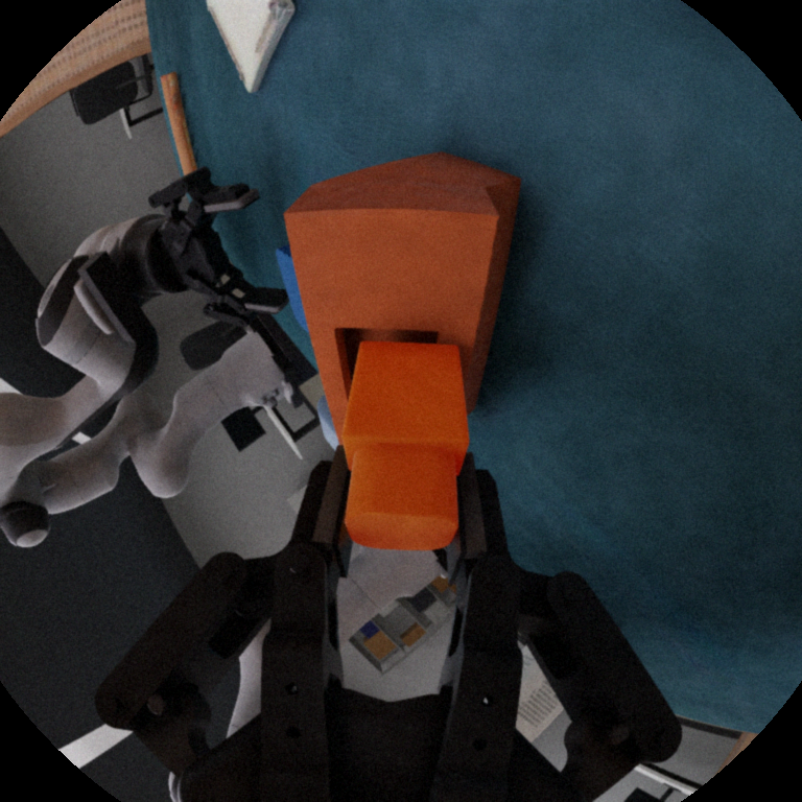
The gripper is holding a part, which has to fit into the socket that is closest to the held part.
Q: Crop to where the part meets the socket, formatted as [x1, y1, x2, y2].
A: [200, 260, 550, 610]
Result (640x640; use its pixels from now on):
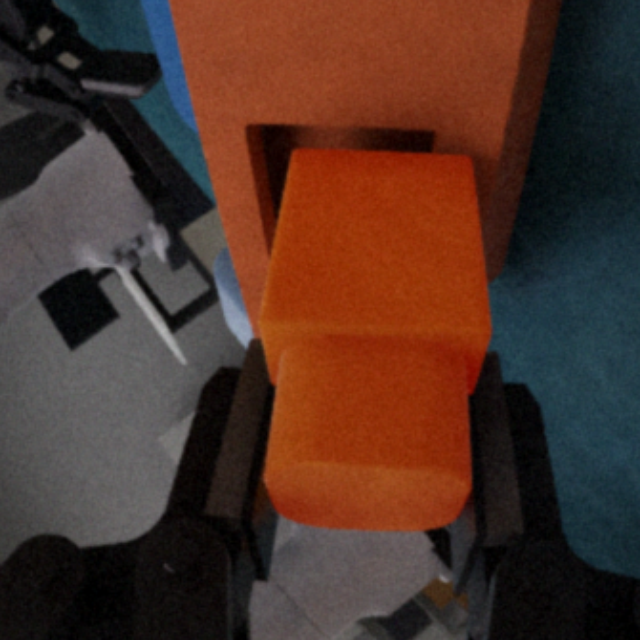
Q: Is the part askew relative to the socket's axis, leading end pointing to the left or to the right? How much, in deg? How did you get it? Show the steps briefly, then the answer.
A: Leading end at (377, 268)
50 mm back along its center line: (367, 493)
If it were straight, that would be at (361, 500)
The difference has a component of 4.7 px to the right
At about 5.87 px/mm, that's 4.7 / 5.87 = 0.8 mm
Its tail end leans asin(0.8 / 50) = 1° that way, so its leading end points to the left
So: left, 1°
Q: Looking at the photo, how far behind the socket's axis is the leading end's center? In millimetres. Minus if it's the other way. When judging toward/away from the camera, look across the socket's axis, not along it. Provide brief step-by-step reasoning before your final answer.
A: Leading end at (377, 268), socket at (344, 244)
Gap along the axis ≈ 4.4 mm
Pushed straight in, it lands at (378, 252)
Its miss has a component of 5.2 px away from the viewer
Scale that way ≈ 2.86 px/mm
Offset = 5.2 / 2.86 = 1.8 mm
So: 1.8
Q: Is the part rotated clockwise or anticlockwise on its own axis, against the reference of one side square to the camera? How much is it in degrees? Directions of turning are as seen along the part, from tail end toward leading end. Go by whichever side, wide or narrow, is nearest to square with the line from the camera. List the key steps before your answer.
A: Across its leading end, its midline runs from (301, 265) to (452, 271)
Square to the camera, that would run from (301, 265) to (452, 271)
So it's rolled about 0°
So: 0°
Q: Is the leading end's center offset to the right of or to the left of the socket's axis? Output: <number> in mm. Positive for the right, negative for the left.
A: 7.4
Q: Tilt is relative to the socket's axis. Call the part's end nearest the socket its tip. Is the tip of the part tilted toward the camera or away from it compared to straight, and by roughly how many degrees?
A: Away from the camera, 4°
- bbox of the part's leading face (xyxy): [291, 147, 473, 353]
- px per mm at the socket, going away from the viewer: 2.9
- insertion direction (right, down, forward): [0.06, -0.79, 0.61]
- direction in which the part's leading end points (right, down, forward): [0.04, -0.74, 0.67]
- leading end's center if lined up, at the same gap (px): (342, 260)
